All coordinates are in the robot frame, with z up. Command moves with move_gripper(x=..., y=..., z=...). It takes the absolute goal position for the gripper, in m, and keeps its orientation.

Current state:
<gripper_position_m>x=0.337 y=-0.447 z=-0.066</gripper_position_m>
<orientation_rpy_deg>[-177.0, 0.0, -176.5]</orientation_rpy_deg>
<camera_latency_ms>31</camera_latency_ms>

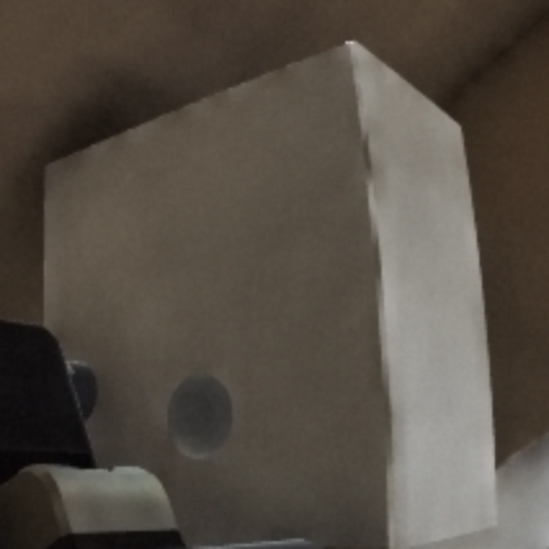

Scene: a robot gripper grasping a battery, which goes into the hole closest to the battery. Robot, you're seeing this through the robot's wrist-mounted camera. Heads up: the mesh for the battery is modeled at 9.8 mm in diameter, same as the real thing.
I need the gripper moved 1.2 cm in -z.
move_gripper(x=0.337, y=-0.447, z=-0.078)
